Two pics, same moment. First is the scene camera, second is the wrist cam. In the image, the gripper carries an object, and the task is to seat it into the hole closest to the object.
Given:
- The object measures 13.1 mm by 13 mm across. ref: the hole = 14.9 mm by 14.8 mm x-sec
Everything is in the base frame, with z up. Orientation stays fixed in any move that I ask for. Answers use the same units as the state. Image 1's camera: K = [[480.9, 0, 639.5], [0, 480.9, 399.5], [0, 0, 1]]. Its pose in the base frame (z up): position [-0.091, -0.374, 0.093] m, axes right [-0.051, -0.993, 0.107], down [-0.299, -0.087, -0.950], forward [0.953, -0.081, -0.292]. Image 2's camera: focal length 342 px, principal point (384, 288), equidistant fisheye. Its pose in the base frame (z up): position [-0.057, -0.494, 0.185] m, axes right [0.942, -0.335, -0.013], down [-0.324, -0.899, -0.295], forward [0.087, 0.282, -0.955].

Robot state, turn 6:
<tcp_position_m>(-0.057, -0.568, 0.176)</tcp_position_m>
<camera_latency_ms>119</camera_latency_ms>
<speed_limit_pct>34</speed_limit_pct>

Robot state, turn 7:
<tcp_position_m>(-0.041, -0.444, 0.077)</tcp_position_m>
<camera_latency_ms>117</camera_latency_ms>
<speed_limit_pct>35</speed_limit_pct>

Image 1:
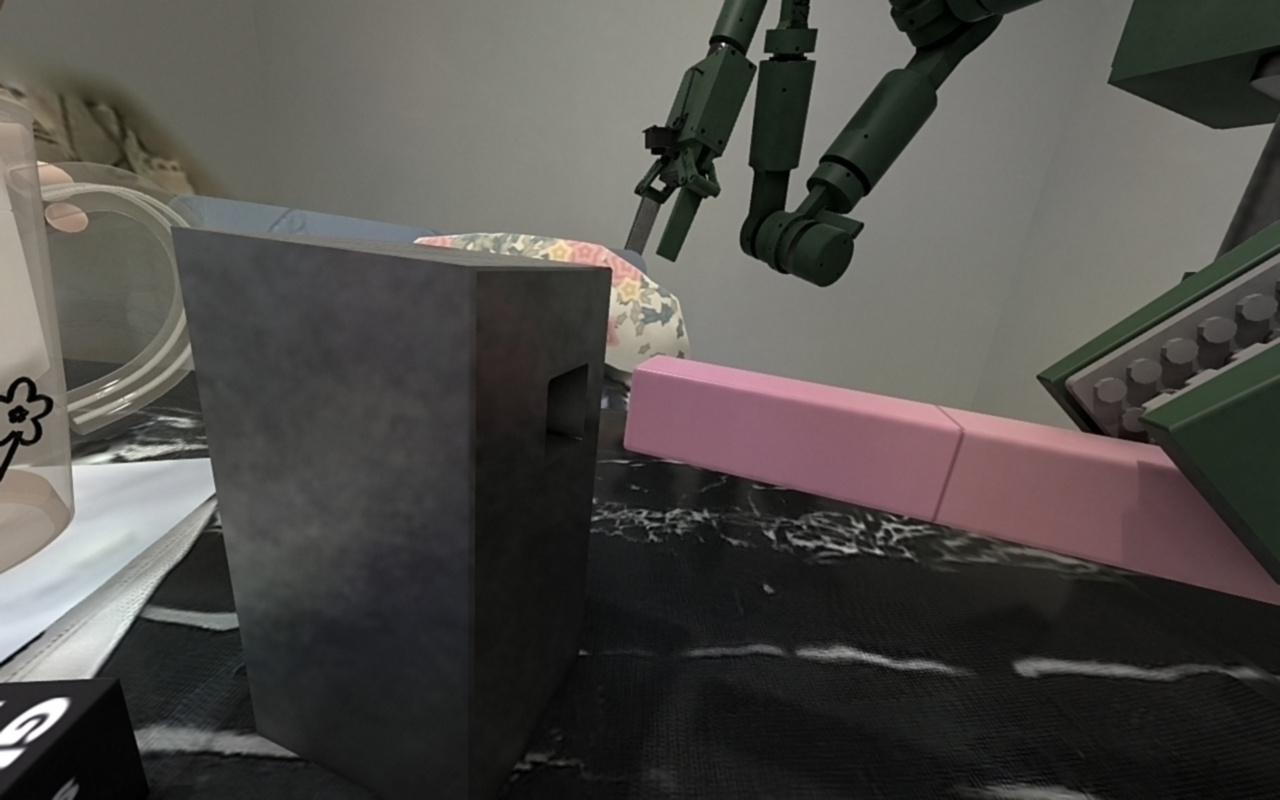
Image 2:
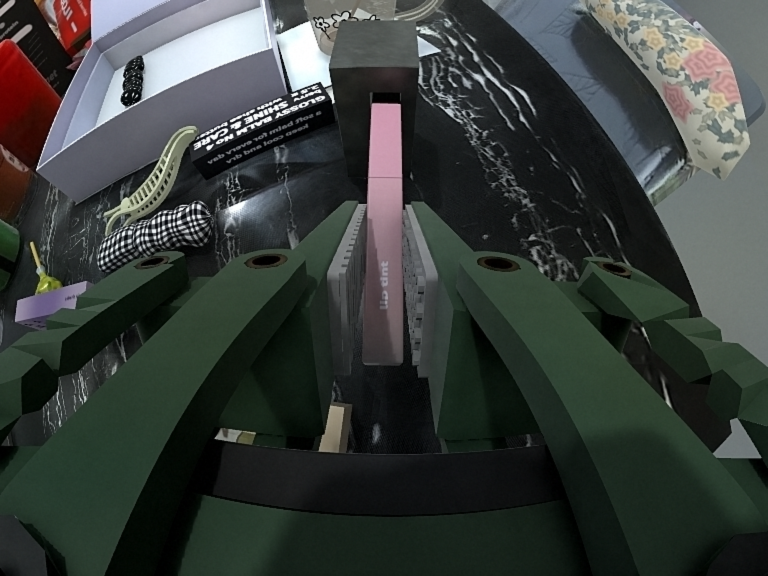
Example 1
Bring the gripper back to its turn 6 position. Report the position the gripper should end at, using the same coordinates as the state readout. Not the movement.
(-0.057, -0.568, 0.176)
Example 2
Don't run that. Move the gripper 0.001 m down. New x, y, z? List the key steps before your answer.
Now at (-0.041, -0.444, 0.077)
Move by (0.000, 0.000, -0.001)
x: -0.041 + 0.000 = -0.041
y: -0.444 + 0.000 = -0.444
z: 0.077 - 0.001 = 0.076
Answer: (-0.041, -0.444, 0.076)
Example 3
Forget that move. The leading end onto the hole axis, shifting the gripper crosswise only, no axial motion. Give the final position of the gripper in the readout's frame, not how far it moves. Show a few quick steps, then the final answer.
Now at (-0.041, -0.444, 0.077)
Move by (-0.001, 0.000, -0.005)
x: -0.041 - 0.001 = -0.042
y: -0.444 + 0.000 = -0.444
z: 0.077 - 0.005 = 0.072
Answer: (-0.042, -0.444, 0.072)
